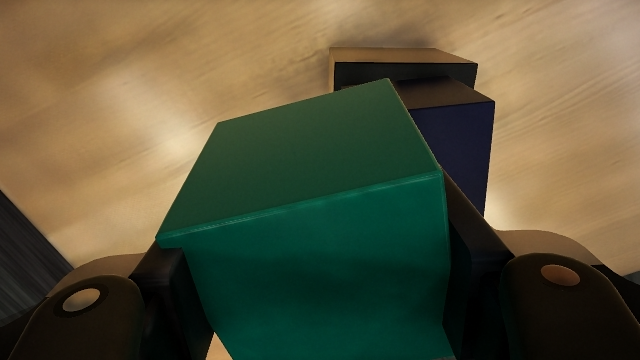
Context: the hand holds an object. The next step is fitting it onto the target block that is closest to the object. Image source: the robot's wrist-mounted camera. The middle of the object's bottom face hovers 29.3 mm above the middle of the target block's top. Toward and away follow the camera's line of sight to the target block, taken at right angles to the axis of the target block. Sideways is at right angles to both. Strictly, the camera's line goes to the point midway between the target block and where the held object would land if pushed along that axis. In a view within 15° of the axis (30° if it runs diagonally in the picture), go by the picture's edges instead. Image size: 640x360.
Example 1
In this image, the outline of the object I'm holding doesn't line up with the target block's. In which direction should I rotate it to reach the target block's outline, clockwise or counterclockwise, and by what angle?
Clockwise, 9.2°.
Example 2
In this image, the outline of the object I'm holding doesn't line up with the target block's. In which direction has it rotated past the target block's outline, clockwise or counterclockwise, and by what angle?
Counterclockwise, 9.2°.
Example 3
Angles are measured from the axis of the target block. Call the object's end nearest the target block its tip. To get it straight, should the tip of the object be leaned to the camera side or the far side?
Lean it 6.0° to the far side.
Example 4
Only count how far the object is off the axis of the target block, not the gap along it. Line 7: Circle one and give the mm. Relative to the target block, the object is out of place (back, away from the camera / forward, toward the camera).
Forward, toward the camera, 26.5 mm
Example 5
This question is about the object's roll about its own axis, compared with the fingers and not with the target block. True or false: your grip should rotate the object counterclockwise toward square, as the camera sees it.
False
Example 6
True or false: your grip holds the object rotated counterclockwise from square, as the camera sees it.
True
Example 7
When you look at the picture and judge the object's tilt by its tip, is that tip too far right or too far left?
The tip is too far right.
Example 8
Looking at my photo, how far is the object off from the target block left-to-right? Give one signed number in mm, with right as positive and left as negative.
-28.6 mm
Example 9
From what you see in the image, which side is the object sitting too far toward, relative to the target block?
The left
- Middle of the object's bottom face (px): [324, 175]
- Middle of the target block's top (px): [421, 174]
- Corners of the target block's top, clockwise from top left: [349, 115], [497, 100], [484, 225], [357, 237]
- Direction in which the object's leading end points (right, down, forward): [-0.02, -0.53, 0.85]
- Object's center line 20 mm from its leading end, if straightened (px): [326, 211]
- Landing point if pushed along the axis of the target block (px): [321, 140]
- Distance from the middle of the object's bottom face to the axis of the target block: 39.0 mm
